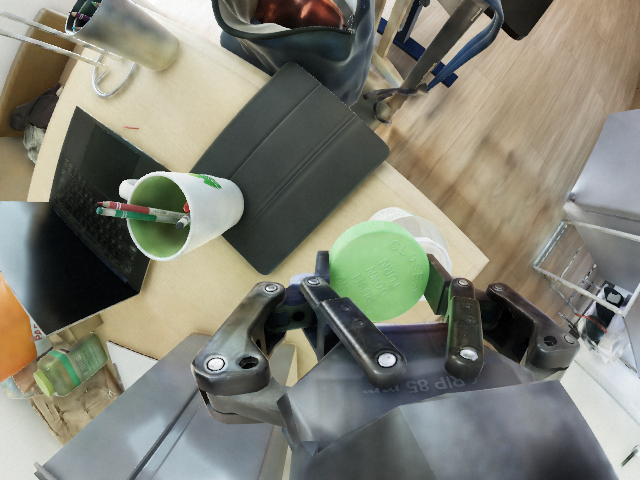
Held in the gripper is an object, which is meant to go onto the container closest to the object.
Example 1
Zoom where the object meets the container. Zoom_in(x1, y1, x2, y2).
zoom_in(260, 100, 580, 420)
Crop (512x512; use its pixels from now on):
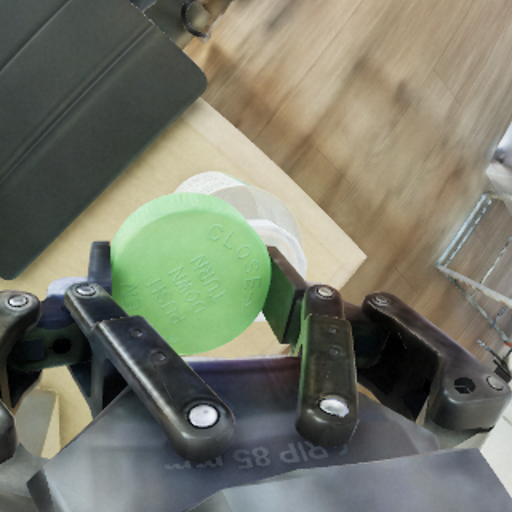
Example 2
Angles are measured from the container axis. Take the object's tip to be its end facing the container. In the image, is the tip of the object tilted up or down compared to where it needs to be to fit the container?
up
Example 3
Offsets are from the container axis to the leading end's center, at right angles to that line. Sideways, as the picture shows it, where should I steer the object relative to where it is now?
Further right
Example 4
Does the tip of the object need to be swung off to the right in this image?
Yes.
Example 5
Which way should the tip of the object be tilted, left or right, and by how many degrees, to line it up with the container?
Right, 3 degrees
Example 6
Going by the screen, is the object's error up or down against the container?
The error is up on the screen.
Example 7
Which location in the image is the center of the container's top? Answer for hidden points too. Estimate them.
(260, 275)
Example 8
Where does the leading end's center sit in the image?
(183, 265)
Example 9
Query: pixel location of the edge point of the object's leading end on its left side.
(107, 266)
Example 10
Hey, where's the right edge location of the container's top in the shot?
(307, 275)
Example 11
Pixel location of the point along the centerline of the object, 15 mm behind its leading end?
(190, 284)
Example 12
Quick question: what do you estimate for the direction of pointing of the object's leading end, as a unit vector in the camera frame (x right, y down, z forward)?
[0.03, -0.35, 0.93]
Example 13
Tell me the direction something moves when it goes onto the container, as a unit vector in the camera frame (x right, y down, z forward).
[0.09, -0.20, 0.98]
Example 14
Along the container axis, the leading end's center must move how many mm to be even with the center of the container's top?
48 mm
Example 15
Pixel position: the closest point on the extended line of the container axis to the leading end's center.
(289, 311)
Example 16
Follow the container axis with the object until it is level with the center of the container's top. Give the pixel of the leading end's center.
(173, 236)
